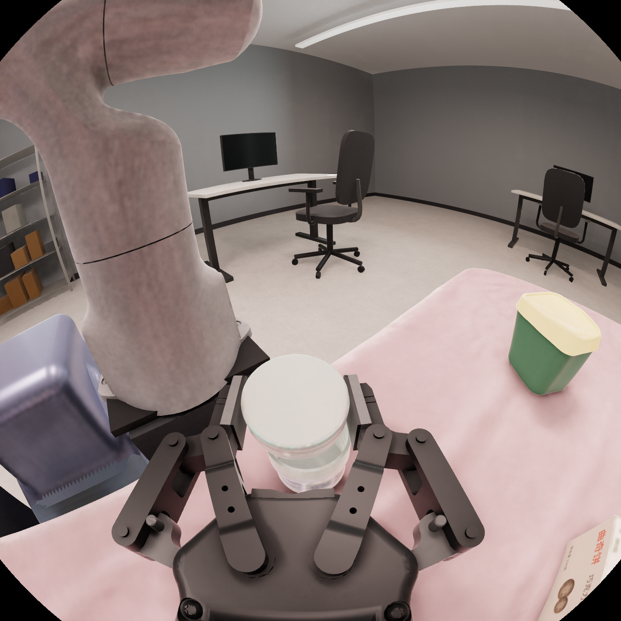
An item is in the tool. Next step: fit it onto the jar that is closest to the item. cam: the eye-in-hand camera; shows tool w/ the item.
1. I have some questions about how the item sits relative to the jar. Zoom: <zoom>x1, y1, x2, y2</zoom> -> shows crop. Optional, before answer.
<zoom>200, 330, 400, 530</zoom>
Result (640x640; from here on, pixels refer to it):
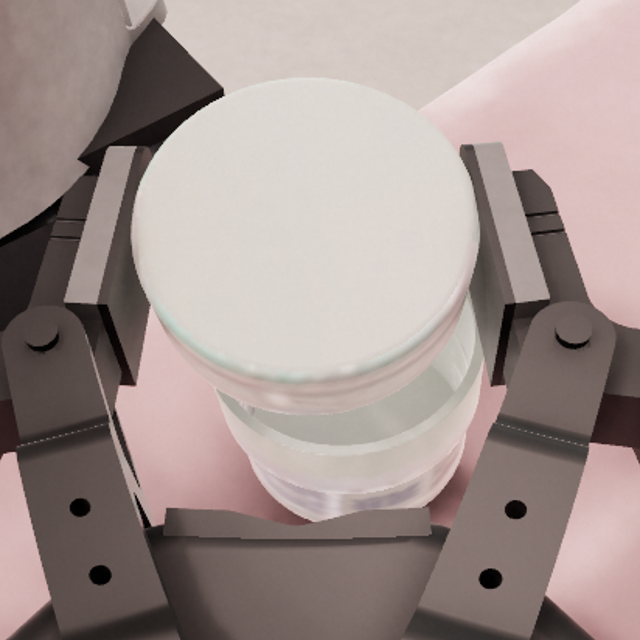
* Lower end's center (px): (309, 265)
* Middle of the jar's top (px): (343, 329)
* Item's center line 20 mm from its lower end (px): (303, 212)
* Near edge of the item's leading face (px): (326, 415)
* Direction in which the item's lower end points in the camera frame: [0.00, 0.72, 0.69]
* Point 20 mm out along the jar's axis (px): (337, 265)
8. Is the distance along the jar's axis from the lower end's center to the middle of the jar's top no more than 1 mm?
No
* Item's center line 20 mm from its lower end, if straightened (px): (298, 191)
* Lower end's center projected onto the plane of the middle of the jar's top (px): (314, 302)
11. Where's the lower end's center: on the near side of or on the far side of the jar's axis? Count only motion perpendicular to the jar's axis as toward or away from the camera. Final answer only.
Far side
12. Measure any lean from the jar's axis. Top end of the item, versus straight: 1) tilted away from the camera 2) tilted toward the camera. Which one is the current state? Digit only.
2
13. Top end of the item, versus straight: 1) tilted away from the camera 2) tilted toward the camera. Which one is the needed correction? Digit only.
1
